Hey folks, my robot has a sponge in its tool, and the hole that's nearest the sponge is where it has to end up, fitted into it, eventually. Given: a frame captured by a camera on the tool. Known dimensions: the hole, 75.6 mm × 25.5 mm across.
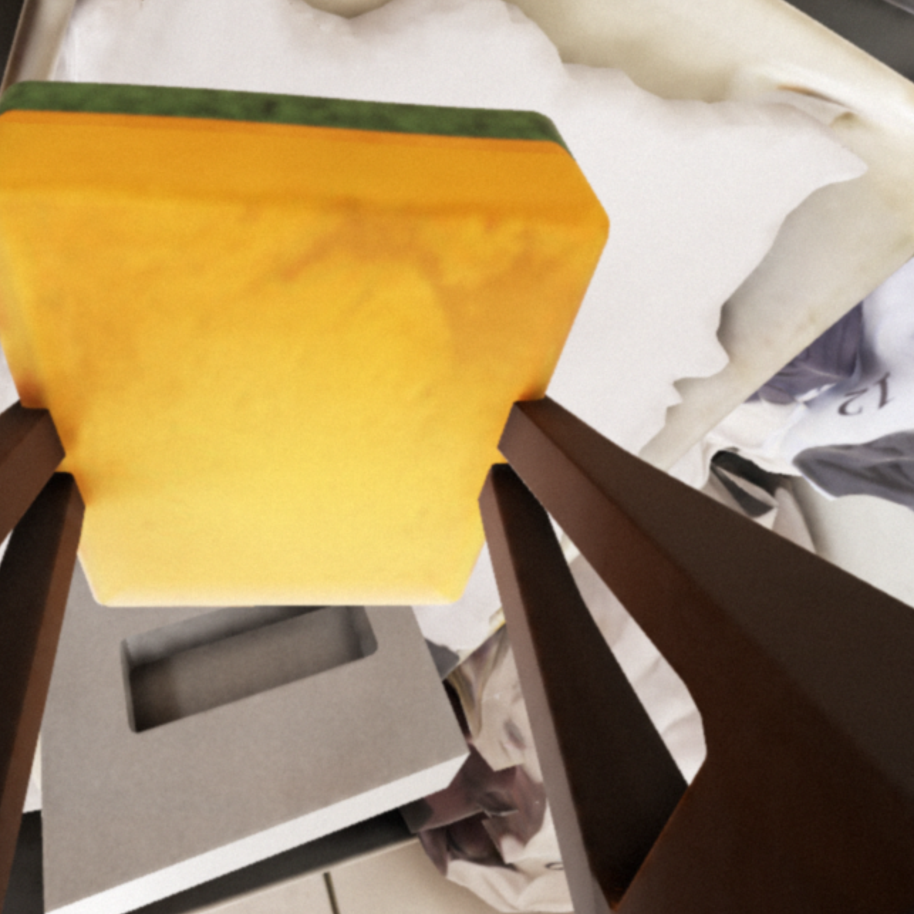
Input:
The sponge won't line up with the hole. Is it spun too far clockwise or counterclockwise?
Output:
It's spun 15° too far clockwise.
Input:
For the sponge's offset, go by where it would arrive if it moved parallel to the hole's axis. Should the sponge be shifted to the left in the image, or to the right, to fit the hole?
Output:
It should be shifted to the left.
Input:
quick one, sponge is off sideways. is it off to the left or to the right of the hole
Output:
to the right
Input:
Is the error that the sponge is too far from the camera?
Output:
No
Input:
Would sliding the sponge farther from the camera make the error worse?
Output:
No
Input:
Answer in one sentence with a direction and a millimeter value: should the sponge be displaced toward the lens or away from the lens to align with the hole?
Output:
It should be displaced 13.9 mm away from the lens.
